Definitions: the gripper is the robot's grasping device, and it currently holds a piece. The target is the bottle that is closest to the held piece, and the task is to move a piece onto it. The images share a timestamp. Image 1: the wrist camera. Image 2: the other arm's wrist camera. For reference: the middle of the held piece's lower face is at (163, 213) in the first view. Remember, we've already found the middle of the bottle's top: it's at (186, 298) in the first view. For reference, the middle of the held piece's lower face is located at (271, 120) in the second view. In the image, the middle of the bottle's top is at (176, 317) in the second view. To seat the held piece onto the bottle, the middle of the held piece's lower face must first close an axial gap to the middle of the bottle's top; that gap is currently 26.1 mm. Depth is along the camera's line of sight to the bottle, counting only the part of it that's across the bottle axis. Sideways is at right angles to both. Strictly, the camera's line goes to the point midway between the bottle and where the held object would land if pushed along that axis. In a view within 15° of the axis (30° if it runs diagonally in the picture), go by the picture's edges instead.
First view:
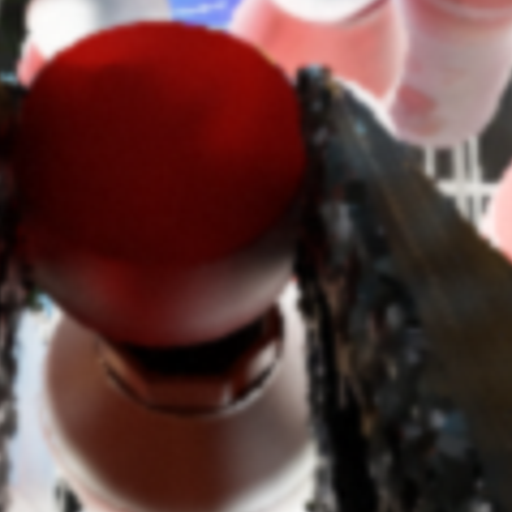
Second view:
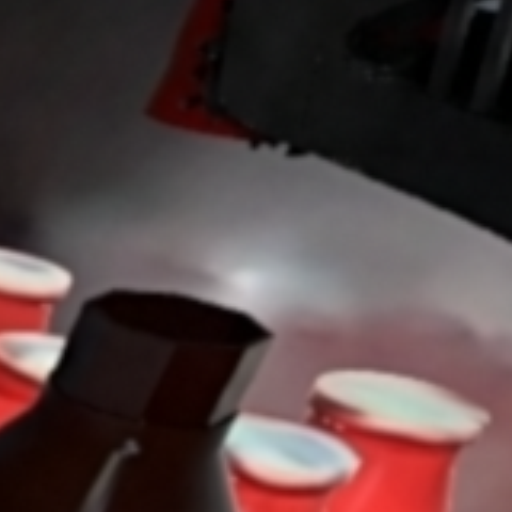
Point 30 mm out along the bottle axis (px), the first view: (183, 195)
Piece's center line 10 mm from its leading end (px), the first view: (161, 163)
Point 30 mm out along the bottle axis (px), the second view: (291, 85)
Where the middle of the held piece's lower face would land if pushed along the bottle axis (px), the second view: (172, 321)
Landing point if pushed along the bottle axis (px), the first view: (169, 300)
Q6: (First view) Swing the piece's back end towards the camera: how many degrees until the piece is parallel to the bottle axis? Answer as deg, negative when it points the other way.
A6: +3.7
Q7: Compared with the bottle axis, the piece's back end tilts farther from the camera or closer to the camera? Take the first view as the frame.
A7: Farther
